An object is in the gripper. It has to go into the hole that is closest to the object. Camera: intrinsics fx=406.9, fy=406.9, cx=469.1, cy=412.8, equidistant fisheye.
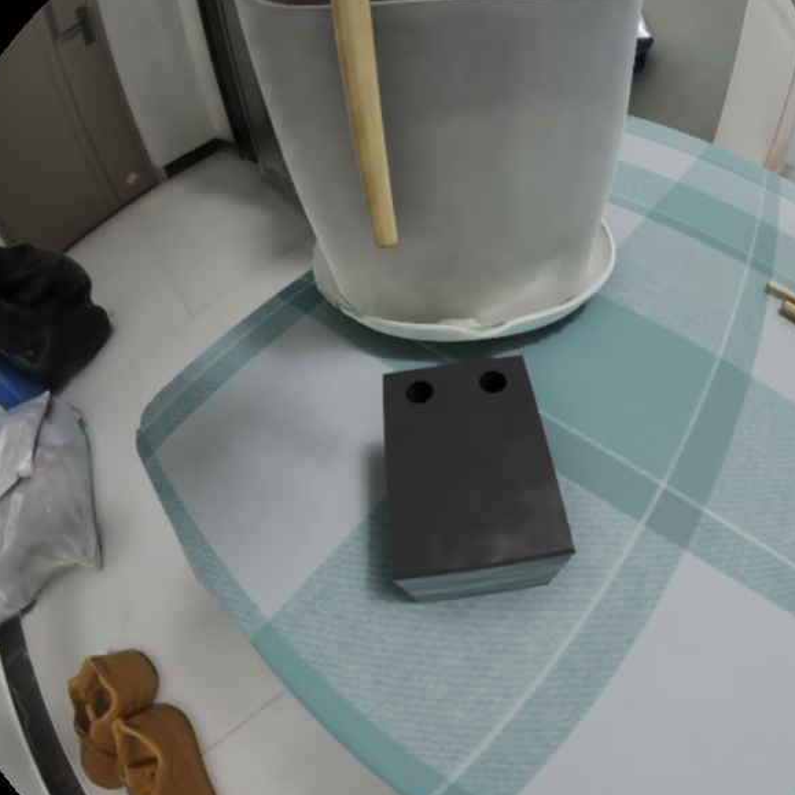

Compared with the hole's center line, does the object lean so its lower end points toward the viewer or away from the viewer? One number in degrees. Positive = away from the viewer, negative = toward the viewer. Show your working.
If it were straight, the object would be seen about 58° from end-on
It's seen about 71° from end-on
Its top leans 71 - 58 = 13° away from the viewer, so its lower end points toward the viewer
Answer: -13

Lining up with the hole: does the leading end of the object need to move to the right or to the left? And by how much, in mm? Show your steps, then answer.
Lower end at (386, 247), hole at (419, 392)
Gap along the axis ≈ 33.6 mm
Pushed straight in, it lands at (417, 386)
Its miss has a component of 0.4 px to the left
Scale that way ≈ 4.9 px/mm
Offset = 0.4 / 4.9 = 0.1 mm
Answer: Right, 0.1 mm

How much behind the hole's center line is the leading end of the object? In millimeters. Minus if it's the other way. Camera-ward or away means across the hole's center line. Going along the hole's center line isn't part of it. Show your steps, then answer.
Lower end at (386, 247), hole at (419, 392)
Gap along the axis ≈ 33.6 mm
Pushed straight in, it lands at (417, 386)
Its miss has a component of 6.0 px away from the viewer
Scale that way ≈ 3.86 px/mm
Offset = 6.0 / 3.86 = 1.6 mm
Answer: 1.6

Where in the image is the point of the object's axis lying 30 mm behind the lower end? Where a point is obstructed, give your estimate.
(355, 43)

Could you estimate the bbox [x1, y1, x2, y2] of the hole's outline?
[405, 380, 433, 403]

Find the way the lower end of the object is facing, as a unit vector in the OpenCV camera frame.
[0.07, 0.72, 0.70]
